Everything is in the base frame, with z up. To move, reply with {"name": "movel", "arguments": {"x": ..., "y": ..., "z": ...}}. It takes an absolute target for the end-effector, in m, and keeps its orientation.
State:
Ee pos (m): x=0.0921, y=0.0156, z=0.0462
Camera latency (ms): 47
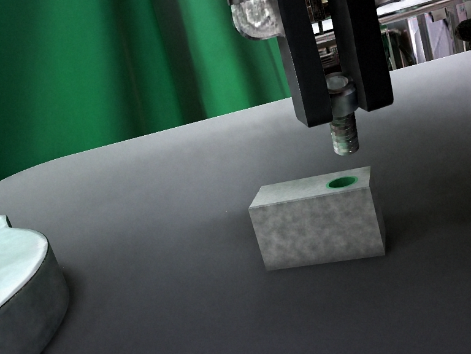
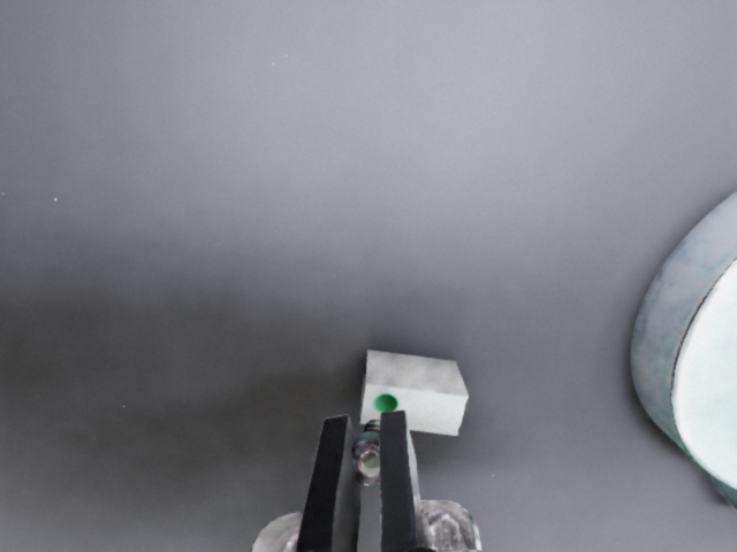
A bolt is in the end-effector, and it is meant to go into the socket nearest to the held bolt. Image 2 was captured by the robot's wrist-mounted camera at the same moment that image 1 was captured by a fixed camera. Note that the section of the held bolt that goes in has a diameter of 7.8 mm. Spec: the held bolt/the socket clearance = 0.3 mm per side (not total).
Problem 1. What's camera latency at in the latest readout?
47 ms

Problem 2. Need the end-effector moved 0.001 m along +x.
{"name": "movel", "arguments": {"x": 0.0931, "y": 0.0156, "z": 0.0462}}
